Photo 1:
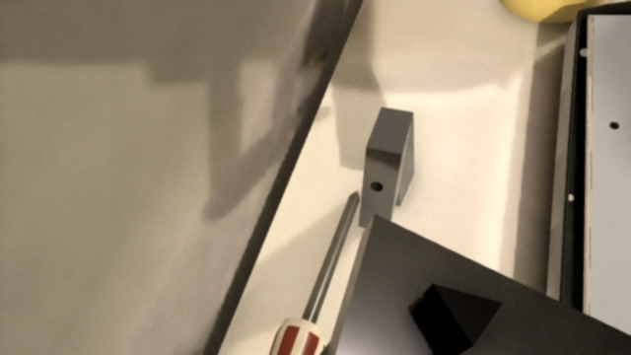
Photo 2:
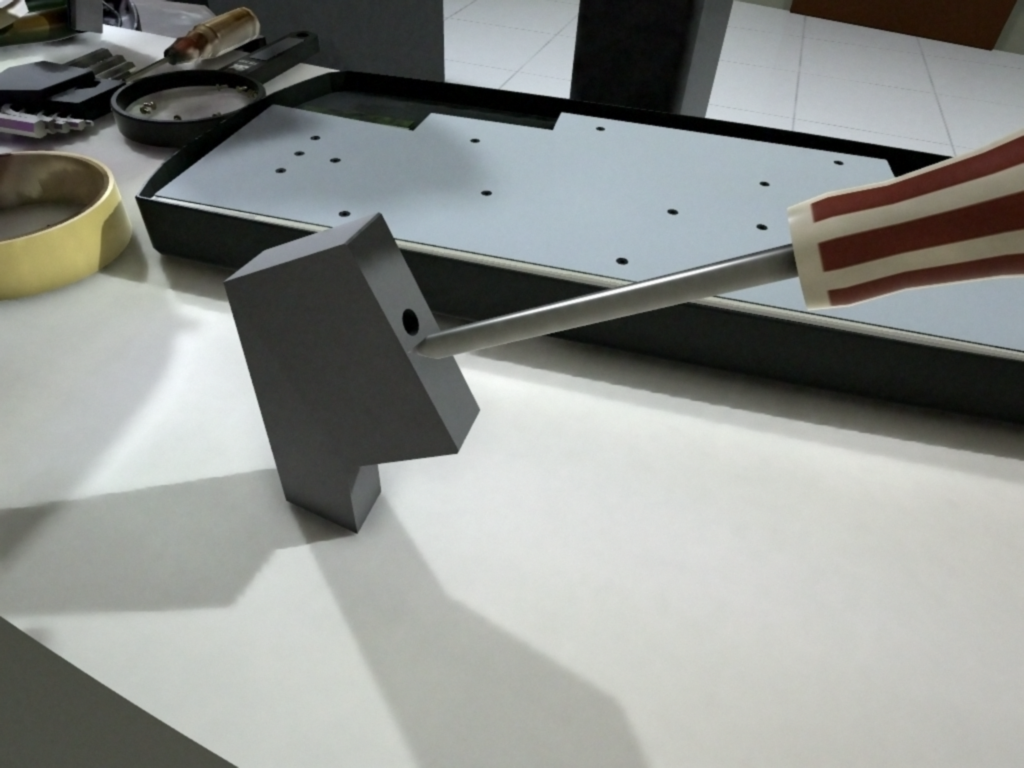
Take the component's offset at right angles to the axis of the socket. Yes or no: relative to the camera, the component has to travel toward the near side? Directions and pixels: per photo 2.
No
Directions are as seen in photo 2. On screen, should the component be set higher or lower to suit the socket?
higher
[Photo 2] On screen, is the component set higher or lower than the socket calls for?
lower
